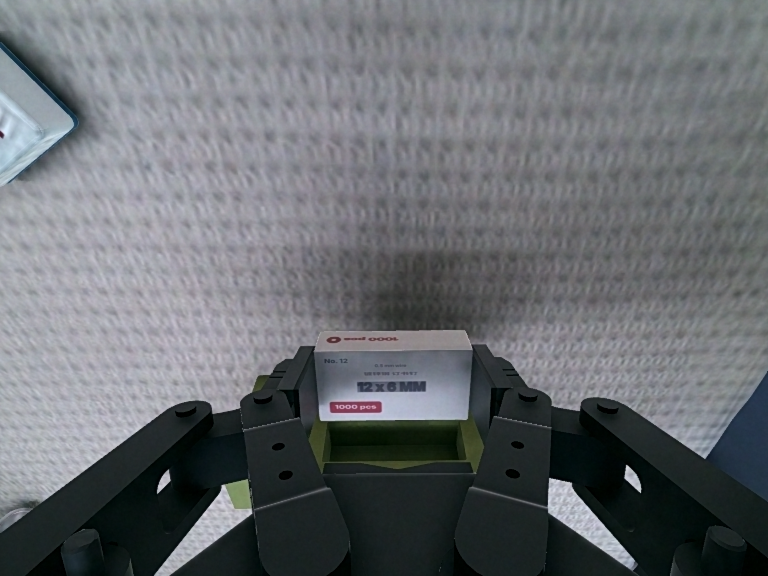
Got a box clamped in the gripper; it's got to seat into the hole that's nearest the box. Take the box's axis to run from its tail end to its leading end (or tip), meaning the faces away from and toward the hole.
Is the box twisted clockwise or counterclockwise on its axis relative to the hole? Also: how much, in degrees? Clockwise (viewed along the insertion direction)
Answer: 0 degrees
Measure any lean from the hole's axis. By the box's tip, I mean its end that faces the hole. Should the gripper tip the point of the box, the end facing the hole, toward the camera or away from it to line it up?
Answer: Away from it
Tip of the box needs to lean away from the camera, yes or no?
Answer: Yes
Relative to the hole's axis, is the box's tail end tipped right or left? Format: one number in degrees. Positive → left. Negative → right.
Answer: 0
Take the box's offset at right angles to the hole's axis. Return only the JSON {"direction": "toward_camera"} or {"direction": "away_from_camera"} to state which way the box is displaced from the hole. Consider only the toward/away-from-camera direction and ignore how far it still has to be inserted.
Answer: {"direction": "toward_camera"}
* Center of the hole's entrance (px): [393, 440]
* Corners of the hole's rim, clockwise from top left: [327, 421], [459, 420], [466, 460], [321, 461]
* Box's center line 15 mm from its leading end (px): [393, 375]
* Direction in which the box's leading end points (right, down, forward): [0.01, 0.93, 0.37]
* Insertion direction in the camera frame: [0.02, 0.84, 0.55]
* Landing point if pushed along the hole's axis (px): [394, 450]
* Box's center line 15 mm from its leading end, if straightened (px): [393, 380]
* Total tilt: 12 degrees
